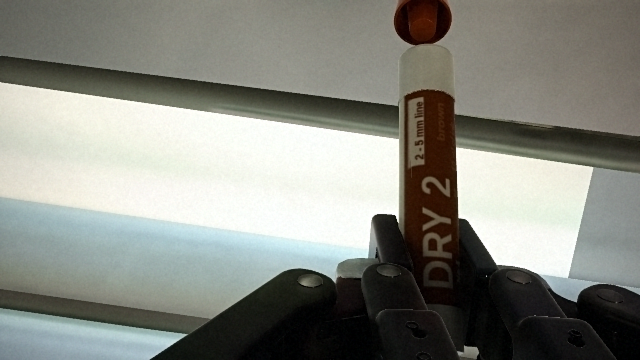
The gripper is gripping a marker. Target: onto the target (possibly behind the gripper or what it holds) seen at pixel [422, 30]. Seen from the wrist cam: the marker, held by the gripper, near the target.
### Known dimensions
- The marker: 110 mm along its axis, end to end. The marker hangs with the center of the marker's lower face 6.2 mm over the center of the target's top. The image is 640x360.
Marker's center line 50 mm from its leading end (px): [429, 204]
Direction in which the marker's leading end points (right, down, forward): [0.05, -0.92, 0.38]
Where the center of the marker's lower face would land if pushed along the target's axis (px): [425, 48]
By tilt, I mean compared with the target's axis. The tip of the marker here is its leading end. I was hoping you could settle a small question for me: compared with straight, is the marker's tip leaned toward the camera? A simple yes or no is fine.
Yes
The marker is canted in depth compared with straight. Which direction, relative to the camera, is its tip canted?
Toward the camera
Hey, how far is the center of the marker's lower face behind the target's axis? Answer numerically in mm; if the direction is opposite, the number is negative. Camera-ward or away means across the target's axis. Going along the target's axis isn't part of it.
+6.8
